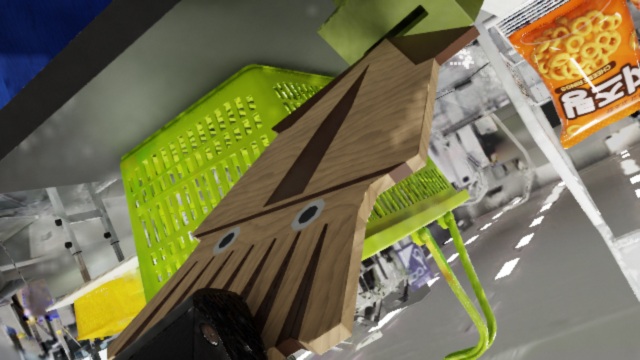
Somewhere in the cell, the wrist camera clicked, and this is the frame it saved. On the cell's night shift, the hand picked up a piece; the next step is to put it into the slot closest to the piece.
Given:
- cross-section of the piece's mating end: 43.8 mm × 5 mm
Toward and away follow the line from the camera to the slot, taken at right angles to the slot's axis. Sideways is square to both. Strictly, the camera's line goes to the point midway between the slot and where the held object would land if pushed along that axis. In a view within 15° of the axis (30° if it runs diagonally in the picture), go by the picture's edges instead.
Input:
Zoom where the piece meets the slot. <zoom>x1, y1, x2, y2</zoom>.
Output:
<zoom>250, 0, 570, 320</zoom>
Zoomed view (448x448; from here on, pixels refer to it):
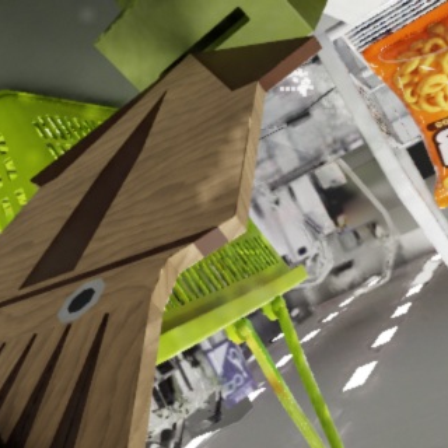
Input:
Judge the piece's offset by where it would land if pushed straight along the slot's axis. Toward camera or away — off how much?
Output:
4.0 mm away from the camera.
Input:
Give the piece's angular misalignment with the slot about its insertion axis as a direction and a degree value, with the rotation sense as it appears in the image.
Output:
clockwise 9.8 deg
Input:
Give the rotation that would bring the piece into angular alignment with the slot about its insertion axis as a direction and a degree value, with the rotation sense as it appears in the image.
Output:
anticlockwise 9.8 deg
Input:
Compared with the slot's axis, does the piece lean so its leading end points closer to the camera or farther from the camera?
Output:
closer
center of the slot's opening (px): (201, 49)
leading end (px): (193, 59)
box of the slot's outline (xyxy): [157, 6, 250, 88]
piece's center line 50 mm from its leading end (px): (147, 131)
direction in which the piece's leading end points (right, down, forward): [0.39, -0.66, 0.64]
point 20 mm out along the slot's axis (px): (185, 75)
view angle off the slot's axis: 32.0°
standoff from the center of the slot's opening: 2.2 mm
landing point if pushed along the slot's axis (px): (195, 56)
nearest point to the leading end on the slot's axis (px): (199, 52)
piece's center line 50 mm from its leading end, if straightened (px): (148, 128)
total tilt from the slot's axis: 1.6°
